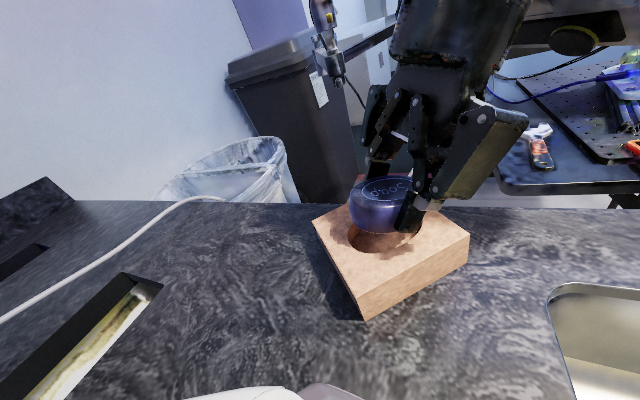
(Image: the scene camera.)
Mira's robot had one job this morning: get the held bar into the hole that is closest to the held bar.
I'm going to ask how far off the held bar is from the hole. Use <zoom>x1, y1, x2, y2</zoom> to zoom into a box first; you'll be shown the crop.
<zoom>300, 120, 450, 270</zoom>
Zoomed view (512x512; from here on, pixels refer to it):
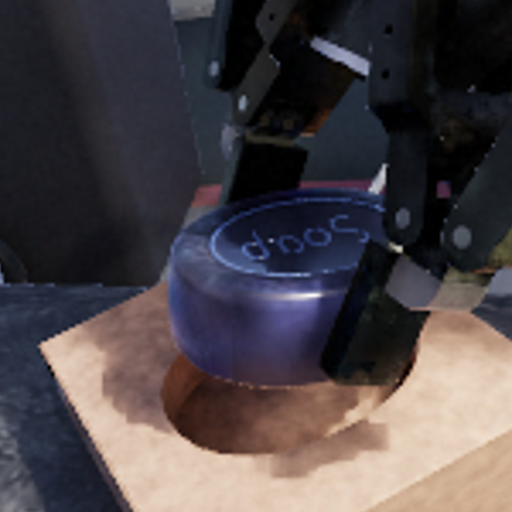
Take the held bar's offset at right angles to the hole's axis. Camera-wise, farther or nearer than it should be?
Farther
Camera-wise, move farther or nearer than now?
Nearer
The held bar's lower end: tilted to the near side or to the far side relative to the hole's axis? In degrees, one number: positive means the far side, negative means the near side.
-6
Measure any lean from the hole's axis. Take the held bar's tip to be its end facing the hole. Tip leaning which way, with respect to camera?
Toward the camera.
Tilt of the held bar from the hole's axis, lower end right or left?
Left
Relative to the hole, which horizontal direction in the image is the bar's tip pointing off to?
Left
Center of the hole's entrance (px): (285,364)
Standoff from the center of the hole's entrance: 13.5 mm
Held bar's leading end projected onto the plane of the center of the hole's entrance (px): (301,355)
